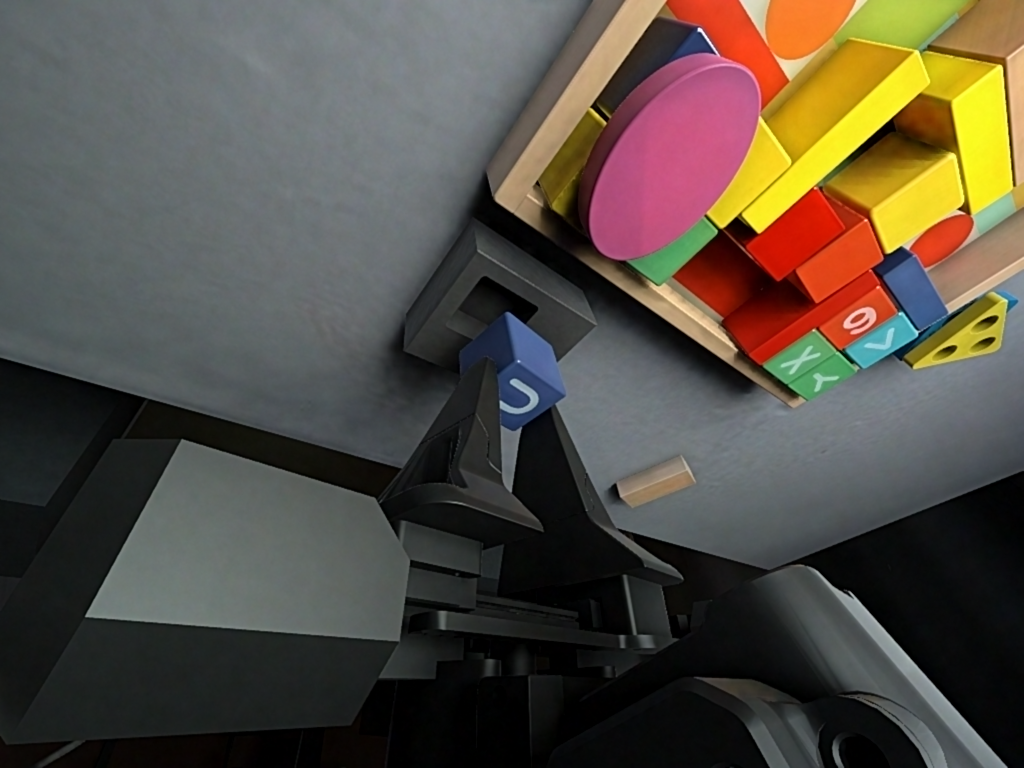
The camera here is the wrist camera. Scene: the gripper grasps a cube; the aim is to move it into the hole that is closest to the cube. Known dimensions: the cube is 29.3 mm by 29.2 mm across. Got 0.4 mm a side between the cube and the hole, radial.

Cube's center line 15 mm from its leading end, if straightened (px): [510, 373]

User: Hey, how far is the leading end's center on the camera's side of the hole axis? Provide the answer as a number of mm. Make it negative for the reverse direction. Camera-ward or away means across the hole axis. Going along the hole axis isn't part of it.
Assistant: -8.0

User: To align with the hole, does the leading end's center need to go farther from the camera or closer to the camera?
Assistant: Closer

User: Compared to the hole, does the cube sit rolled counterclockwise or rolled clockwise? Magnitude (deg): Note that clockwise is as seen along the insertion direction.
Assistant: 9° clockwise

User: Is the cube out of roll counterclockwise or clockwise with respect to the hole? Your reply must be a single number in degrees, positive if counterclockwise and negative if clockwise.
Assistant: -9
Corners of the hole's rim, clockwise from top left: [483, 274], [540, 308], [499, 352], [444, 325]

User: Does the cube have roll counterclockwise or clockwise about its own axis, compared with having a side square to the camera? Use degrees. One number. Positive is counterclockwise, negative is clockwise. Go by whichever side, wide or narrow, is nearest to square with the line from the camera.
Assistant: +35
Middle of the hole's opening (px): [492, 316]

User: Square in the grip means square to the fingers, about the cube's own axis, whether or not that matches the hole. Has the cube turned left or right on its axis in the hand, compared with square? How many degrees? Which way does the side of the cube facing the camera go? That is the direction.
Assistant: 1° right
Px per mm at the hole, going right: 2.3
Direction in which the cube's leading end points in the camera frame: [-0.14, -0.71, 0.69]
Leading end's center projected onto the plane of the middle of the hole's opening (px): [502, 329]
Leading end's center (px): [505, 349]

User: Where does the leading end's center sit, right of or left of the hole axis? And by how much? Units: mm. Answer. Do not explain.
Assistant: 3.4 mm right
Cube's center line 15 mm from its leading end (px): [510, 373]
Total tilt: 0°
